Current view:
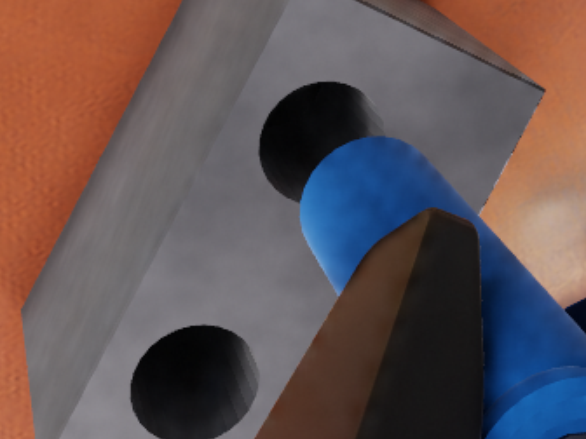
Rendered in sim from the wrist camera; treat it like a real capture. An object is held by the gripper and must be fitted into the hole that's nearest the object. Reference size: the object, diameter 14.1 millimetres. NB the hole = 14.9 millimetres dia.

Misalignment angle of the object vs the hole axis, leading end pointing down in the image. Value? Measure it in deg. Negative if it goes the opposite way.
-1
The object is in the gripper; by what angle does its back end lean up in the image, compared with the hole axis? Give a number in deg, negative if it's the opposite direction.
-1
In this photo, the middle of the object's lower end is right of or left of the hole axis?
Left
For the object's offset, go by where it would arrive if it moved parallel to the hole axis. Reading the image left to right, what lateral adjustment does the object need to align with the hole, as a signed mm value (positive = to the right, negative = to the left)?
+1.8 mm
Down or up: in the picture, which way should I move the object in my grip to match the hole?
down
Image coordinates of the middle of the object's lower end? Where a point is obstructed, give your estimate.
[368, 201]
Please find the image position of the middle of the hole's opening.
[323, 143]
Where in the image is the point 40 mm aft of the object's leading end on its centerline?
[518, 405]
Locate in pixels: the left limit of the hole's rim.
[258, 150]
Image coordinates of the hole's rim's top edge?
[321, 81]
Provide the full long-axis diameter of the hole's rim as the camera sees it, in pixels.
131 px
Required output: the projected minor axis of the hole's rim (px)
118 px
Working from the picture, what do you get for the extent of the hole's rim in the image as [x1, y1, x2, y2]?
[259, 81, 384, 205]
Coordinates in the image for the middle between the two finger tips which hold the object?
[499, 266]
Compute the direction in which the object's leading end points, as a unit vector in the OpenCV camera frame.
[-0.33, -0.23, 0.92]
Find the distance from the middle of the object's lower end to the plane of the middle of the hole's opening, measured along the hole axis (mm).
26.0 mm
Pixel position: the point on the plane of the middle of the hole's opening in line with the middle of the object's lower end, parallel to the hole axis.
[307, 121]
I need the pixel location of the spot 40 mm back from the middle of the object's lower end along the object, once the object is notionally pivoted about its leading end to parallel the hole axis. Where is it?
[517, 396]
